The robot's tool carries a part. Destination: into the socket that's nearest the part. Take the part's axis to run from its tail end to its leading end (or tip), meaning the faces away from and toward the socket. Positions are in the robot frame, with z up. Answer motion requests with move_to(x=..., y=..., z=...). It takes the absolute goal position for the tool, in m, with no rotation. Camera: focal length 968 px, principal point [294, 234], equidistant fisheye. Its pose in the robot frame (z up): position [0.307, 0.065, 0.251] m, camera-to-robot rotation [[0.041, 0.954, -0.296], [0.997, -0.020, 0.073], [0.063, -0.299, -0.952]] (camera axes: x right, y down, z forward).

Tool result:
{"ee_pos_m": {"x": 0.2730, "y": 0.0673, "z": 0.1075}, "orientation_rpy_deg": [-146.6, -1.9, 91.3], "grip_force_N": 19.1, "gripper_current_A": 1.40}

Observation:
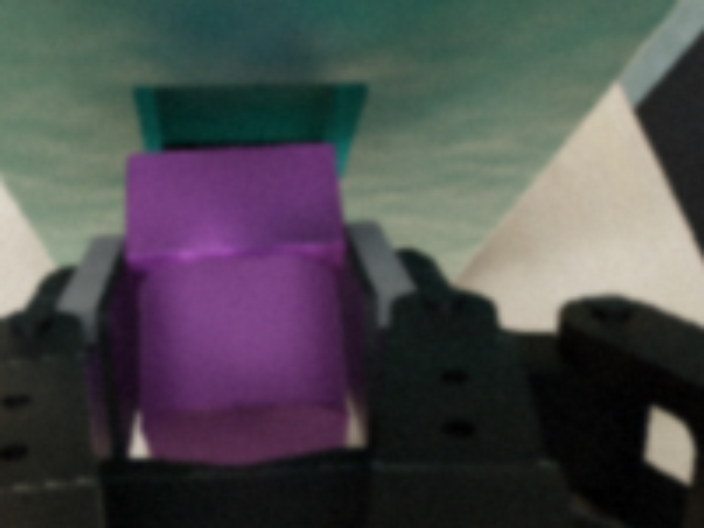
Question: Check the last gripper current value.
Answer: 1.40 A
